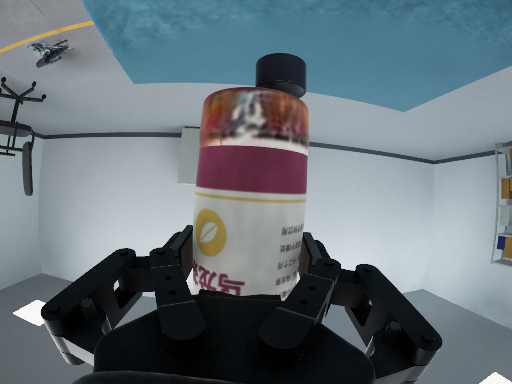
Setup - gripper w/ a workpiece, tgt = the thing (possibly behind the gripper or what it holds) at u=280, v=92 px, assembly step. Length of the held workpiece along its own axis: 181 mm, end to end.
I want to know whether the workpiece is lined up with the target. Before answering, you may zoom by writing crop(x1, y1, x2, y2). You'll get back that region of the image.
crop(130, 0, 420, 290)
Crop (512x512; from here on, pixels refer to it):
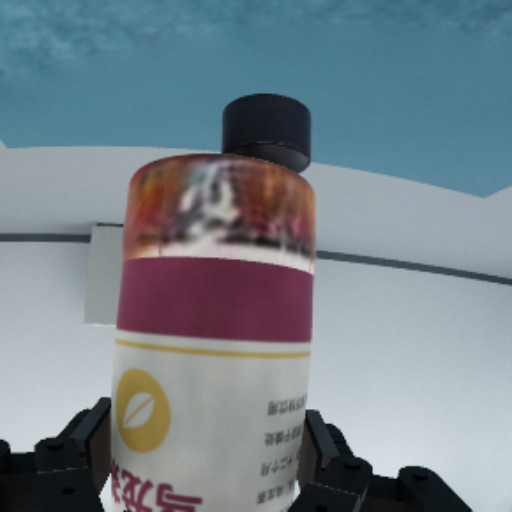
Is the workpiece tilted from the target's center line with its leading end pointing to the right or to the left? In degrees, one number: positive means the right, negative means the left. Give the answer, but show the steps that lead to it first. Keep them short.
Leading end at [222, 181]
50 mm back along its center line: [212, 327]
If it were straight, that would be at [214, 327]
The difference has a component of 2.5 px to the left
At about 3.06 px/mm, that's 2.5 / 3.06 = 0.8 mm
Its tail end leans asin(0.8 / 50) = 1° that way, so its leading end points to the right
So: +1
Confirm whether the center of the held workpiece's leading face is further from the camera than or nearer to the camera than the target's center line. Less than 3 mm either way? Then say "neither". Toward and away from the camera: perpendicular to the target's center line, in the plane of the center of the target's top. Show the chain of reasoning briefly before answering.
Leading end at [222, 181], target at [265, 163]
Gap along the axis ≈ 5.4 mm
Pushed straight on, it lands at [223, 167]
Its miss has a component of 6.0 px further from the camera
Scale that way ≈ 1.2 px/mm
Offset = 6.0 / 1.2 = 5.0 mm
So: Further
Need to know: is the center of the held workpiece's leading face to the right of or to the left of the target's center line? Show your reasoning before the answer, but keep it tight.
Leading end at [222, 181], target at [265, 163]
Gap along the axis ≈ 5.4 mm
Pushed straight on, it lands at [223, 167]
Its miss has a component of 42.2 px to the left
Scale that way ≈ 2.96 px/mm
Offset = 42.2 / 2.96 = 14.3 mm
So: Left
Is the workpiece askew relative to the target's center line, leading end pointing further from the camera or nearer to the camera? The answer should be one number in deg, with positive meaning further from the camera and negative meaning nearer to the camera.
-4
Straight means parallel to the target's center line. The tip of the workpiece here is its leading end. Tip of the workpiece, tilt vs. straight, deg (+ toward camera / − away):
4°
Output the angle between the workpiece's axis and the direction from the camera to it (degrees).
72
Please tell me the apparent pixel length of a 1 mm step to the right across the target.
3.0
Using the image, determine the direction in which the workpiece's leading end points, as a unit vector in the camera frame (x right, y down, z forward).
[0.07, -1.00, -0.05]
